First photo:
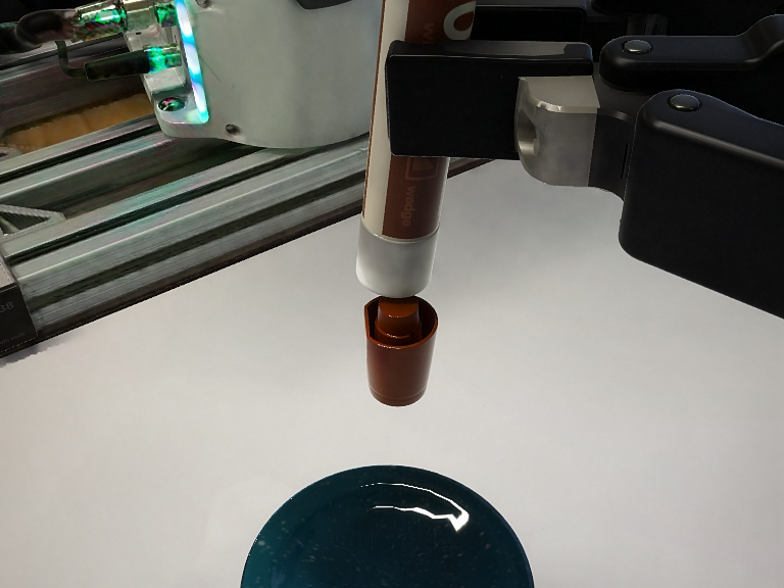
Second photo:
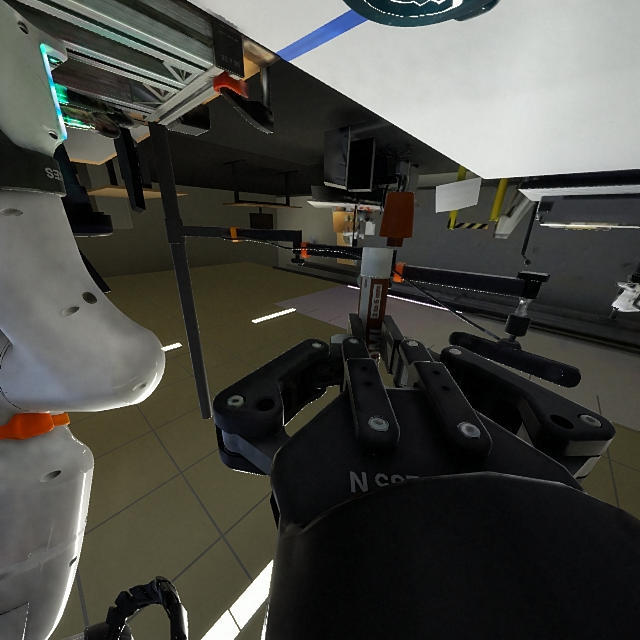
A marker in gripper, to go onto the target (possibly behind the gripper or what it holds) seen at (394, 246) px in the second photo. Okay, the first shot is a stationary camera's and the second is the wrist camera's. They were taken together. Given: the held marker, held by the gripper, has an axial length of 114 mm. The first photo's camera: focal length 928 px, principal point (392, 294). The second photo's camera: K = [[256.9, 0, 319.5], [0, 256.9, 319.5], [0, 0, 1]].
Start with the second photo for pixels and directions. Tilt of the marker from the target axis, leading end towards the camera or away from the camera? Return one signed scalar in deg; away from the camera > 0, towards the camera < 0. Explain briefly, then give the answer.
Leading end at (378, 247)
50 mm back along its center line: (369, 327)
If it were straight, that would be at (370, 325)
The difference has a component of 2.8 px towards the camera
At about 0.57 px/mm, that's 2.8 / 0.57 = 4.9 mm
Its back end leans asin(4.9 / 50) = 6° that way, so its leading end points away from the camera
=> 6
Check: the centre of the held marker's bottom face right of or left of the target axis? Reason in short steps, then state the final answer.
Leading end at (378, 247), target at (394, 246)
Gap along the axis ≈ 1.4 mm
Pushed straight on, it lands at (378, 245)
Its miss has a component of 15.7 px left
Scale that way ≈ 1.74 px/mm
Offset = 15.7 / 1.74 = 9.0 mm
=> Left
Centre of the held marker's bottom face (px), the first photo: (393, 273)
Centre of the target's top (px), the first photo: (398, 303)
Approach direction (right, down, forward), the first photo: [0.00, 0.73, 0.68]
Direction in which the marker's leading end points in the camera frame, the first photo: [-0.10, 0.74, 0.67]
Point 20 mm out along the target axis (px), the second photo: (389, 279)
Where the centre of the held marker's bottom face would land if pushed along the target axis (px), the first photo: (393, 277)
